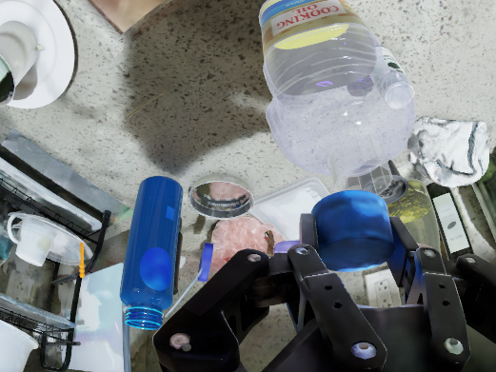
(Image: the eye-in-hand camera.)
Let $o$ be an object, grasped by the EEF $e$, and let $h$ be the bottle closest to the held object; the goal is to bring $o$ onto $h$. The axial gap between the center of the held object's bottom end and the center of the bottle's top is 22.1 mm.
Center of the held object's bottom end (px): (348,211)
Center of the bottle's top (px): (363,183)
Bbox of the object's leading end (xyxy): [310, 188, 386, 230]
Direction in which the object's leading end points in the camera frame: [0.01, -0.85, 0.53]
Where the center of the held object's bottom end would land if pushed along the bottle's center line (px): (341,179)
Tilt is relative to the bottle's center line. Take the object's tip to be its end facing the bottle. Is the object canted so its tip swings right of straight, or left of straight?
Right
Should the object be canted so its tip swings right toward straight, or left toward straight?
Left
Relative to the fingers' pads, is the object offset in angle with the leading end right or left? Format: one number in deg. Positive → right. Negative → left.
-1.9
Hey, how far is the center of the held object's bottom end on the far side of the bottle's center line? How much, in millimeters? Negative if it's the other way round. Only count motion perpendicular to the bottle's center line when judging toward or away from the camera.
-8.3
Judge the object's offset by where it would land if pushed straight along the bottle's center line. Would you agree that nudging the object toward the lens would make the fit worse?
Yes
